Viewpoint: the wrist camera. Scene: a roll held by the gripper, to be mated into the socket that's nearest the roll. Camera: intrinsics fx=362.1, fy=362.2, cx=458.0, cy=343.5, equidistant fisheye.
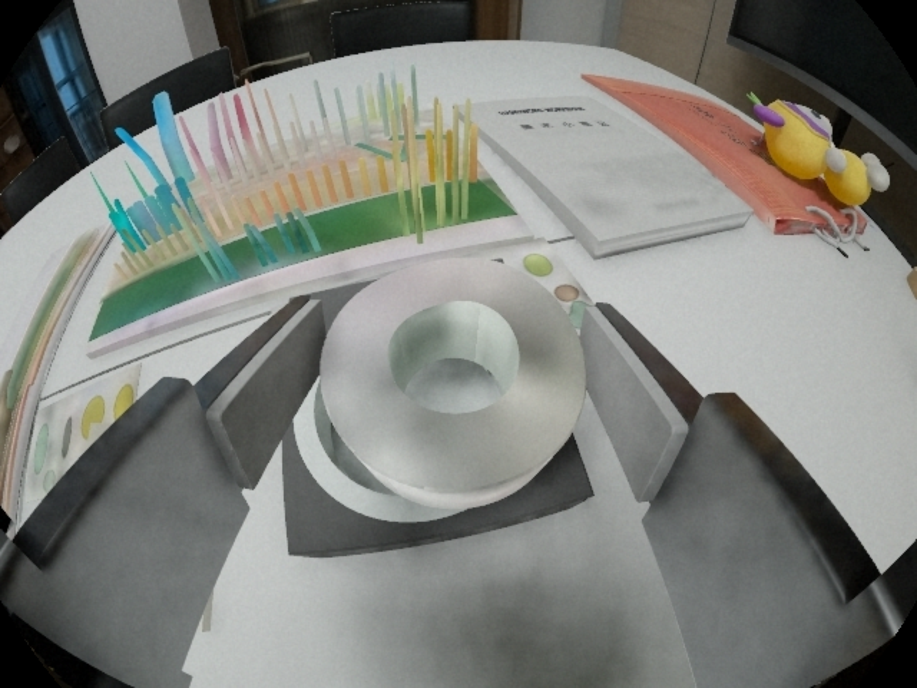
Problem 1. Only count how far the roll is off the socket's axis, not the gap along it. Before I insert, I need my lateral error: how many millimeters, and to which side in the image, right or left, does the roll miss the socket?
13.6 mm, right

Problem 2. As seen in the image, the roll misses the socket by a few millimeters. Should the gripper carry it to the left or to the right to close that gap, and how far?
To the left, 13.6 mm

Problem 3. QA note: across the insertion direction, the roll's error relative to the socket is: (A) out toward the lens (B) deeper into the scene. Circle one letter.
A

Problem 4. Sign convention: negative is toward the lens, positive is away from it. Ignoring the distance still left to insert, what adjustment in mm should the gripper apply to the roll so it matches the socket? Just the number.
7.7

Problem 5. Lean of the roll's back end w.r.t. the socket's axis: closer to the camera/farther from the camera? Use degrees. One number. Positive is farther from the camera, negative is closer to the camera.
-0.8

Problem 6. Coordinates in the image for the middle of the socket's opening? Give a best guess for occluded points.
[409, 396]

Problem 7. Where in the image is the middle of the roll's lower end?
[454, 402]

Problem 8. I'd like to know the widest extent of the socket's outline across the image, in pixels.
198

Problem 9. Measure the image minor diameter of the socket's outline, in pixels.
178

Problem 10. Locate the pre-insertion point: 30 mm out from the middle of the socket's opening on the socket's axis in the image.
[394, 345]

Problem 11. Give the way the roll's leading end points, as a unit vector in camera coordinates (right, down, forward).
[-0.01, 0.55, 0.84]

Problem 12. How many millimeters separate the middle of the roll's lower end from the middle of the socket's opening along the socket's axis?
5.7 mm

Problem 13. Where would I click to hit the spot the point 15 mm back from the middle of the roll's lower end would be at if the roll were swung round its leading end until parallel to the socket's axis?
[452, 379]

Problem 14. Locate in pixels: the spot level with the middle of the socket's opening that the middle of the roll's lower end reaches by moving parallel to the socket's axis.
[454, 409]
